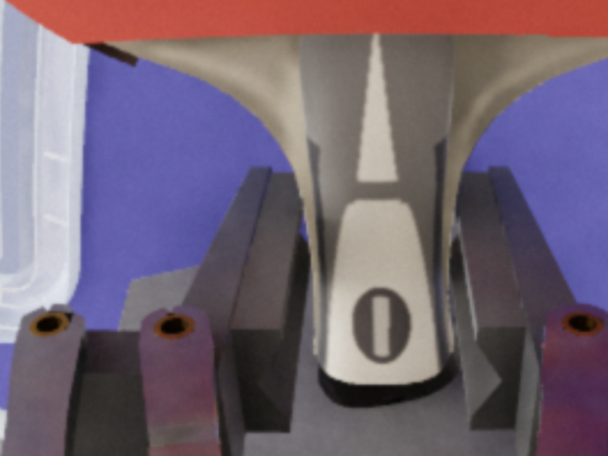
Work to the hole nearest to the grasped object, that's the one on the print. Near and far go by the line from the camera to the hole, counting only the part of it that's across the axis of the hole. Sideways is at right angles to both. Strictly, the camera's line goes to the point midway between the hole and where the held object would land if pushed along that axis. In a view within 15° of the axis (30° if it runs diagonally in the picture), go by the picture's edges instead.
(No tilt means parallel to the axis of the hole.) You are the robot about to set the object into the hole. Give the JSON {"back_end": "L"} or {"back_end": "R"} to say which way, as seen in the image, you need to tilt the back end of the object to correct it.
{"back_end": "L"}
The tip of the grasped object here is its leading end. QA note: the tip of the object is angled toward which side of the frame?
Left
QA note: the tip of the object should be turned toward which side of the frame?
Right
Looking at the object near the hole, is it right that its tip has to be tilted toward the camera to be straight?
Yes
